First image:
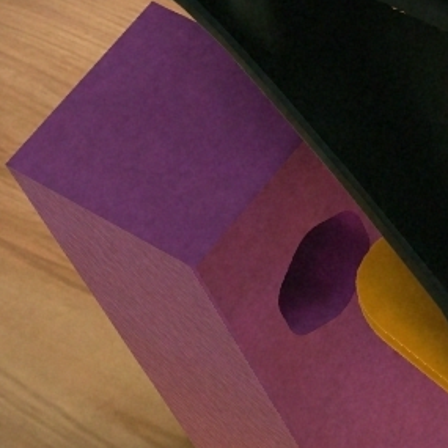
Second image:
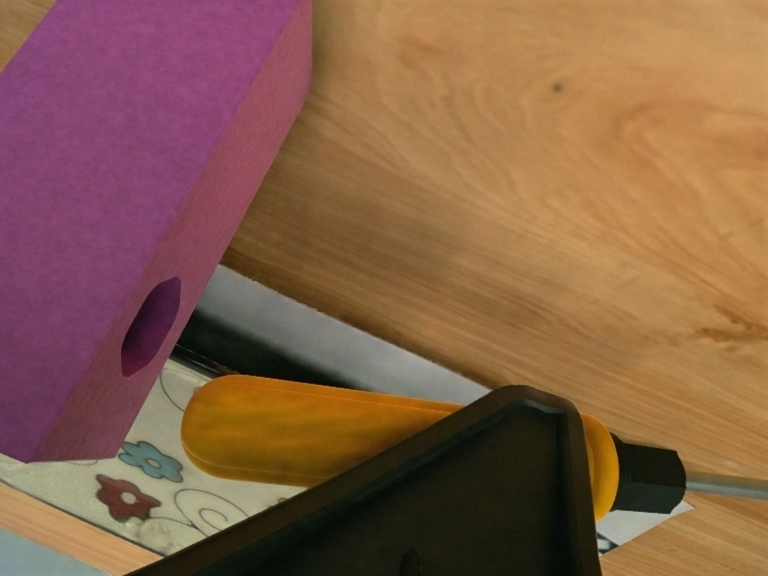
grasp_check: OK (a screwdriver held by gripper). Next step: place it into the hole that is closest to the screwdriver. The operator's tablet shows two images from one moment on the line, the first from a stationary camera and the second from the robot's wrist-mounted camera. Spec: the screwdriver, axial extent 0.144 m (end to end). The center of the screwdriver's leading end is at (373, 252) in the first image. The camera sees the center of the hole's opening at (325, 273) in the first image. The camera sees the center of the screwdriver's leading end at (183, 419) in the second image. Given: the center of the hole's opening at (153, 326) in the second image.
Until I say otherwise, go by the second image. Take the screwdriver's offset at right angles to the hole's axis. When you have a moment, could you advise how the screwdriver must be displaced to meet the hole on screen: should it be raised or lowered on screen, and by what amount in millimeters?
Raised, 12 mm
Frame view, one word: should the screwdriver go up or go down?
up
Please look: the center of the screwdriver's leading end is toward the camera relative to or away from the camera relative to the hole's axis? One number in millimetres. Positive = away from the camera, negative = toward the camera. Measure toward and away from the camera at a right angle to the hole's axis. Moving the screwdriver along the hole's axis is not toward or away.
-2
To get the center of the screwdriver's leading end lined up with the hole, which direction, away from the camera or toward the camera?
Away
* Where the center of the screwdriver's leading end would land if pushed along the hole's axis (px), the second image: (113, 390)
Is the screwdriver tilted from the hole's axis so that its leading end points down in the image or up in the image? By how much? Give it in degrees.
Down, 15 deg
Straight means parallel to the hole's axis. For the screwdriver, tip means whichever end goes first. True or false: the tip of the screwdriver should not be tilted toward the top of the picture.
False
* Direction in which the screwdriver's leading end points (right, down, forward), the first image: [-0.75, -0.57, 0.33]
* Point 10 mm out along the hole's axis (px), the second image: (206, 348)
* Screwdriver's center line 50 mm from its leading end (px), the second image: (471, 454)
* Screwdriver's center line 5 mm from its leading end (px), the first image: (401, 274)
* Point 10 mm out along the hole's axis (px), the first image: (379, 301)
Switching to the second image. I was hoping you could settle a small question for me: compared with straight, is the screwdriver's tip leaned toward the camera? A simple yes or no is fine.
Yes
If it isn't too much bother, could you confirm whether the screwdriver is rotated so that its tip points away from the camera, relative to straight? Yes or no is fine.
No
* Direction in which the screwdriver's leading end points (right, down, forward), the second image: [-0.97, -0.17, -0.17]
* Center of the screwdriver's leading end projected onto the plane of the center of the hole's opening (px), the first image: (305, 216)
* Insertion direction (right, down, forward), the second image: [-0.92, -0.39, -0.01]
